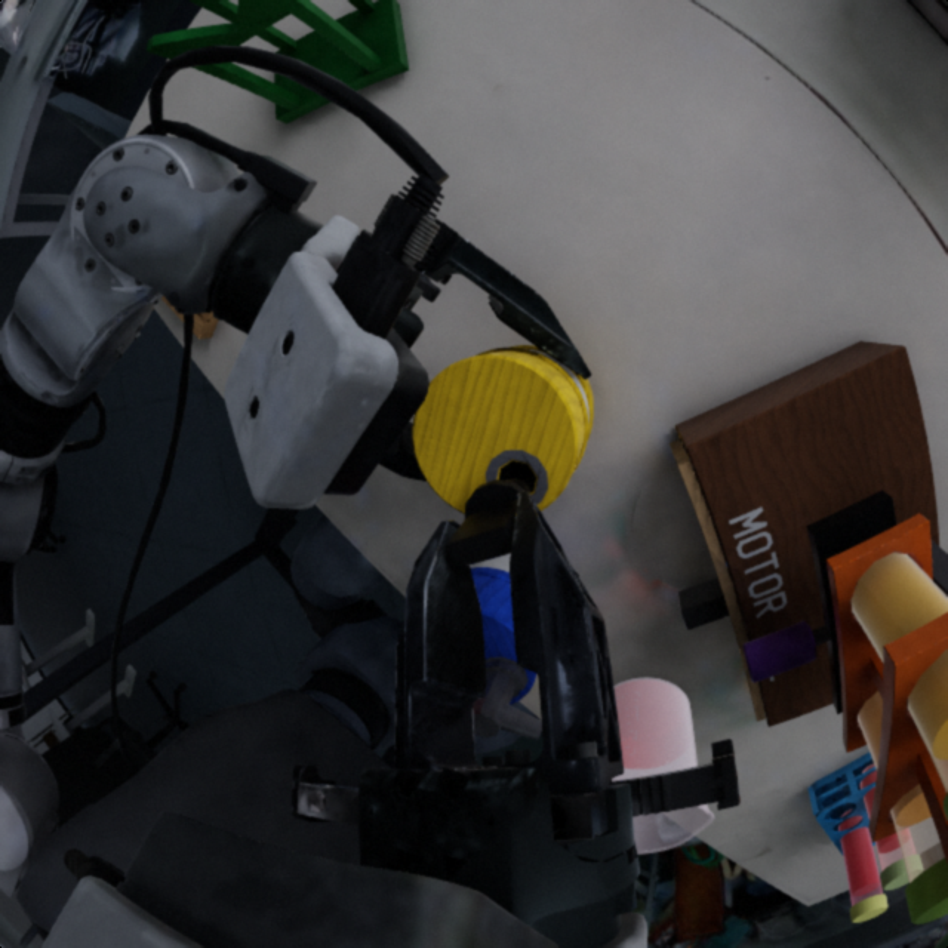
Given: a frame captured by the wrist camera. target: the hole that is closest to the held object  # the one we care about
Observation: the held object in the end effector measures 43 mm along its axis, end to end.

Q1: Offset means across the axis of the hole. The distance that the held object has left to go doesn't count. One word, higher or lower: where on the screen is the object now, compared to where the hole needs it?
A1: lower
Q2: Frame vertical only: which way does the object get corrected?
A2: Toward the top
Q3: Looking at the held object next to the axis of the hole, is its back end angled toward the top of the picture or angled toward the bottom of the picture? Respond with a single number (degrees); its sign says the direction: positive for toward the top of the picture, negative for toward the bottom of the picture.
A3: -1
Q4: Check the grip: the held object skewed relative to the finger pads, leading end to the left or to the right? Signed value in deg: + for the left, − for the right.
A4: -1
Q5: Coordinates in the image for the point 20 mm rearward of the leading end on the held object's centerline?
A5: (501, 514)
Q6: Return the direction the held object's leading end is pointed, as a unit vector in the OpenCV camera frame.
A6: [0.31, -0.32, 0.90]
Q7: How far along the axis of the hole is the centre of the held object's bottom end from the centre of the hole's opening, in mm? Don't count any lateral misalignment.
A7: 1.3 mm
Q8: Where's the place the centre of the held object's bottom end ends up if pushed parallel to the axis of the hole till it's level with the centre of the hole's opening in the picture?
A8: (517, 490)
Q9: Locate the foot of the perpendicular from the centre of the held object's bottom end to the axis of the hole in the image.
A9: (515, 481)
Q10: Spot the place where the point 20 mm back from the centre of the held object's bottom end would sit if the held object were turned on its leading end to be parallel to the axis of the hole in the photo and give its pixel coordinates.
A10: (501, 513)
